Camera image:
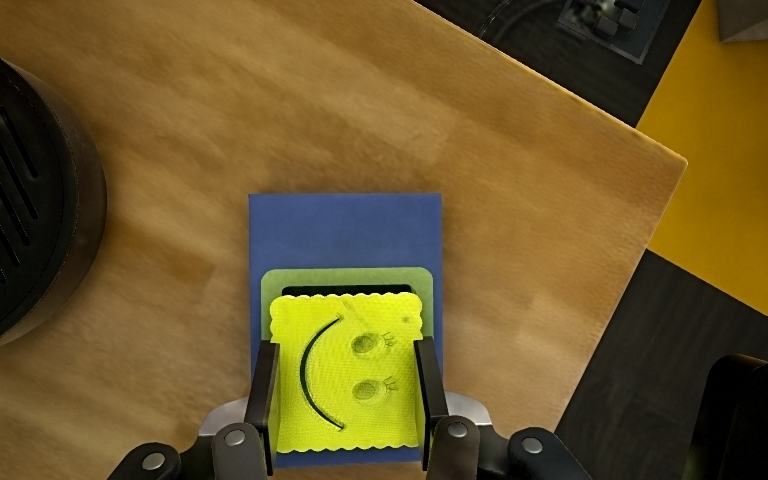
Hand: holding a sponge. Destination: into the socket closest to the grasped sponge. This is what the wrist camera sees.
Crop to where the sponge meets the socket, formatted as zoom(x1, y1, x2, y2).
zoom(230, 200, 510, 480)
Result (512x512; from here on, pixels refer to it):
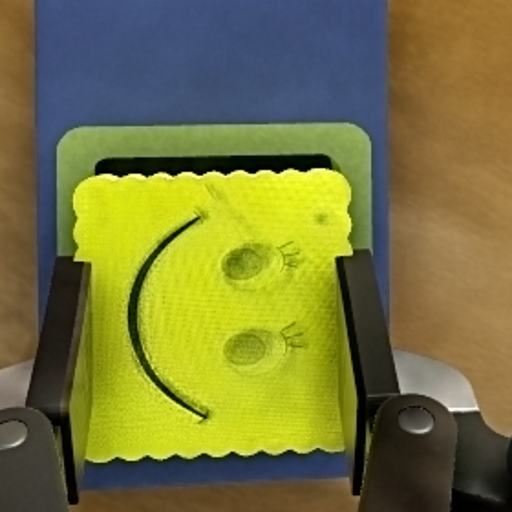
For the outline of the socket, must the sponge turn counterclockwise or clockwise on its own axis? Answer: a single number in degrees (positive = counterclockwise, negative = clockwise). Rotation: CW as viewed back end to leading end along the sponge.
-0.6
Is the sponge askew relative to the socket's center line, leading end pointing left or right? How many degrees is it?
Right, 2.0°
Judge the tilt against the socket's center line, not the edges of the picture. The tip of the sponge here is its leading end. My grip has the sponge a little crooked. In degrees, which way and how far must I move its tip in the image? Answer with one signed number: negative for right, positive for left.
2.0°
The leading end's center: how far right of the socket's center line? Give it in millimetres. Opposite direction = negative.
-0.4
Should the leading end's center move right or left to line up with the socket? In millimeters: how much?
Right, 0.4 mm
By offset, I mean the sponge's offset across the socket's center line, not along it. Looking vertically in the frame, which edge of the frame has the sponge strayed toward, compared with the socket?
The bottom edge
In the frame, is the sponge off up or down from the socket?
down
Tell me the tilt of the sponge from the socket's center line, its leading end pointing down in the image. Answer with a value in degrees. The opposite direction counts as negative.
4.7
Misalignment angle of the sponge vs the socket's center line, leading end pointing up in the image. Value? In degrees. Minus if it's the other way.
-4.7
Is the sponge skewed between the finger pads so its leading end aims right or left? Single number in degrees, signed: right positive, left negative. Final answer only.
-0.2
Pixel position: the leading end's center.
(216, 296)
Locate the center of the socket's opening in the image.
(217, 281)
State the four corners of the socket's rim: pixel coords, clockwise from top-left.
(88, 158), (341, 153), (343, 402), (91, 412)
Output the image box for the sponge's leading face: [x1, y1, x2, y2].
[87, 166, 345, 430]
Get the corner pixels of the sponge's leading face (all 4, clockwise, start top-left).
(87, 173), (337, 166), (345, 419), (90, 430)
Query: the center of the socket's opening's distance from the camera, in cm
21.0 cm
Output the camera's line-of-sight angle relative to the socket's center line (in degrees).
12.6°
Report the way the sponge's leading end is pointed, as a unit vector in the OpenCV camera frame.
[-0.06, 0.07, 1.00]
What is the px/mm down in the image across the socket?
4.9
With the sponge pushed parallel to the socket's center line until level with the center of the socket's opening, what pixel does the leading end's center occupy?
(215, 292)
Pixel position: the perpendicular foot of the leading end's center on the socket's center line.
(217, 285)
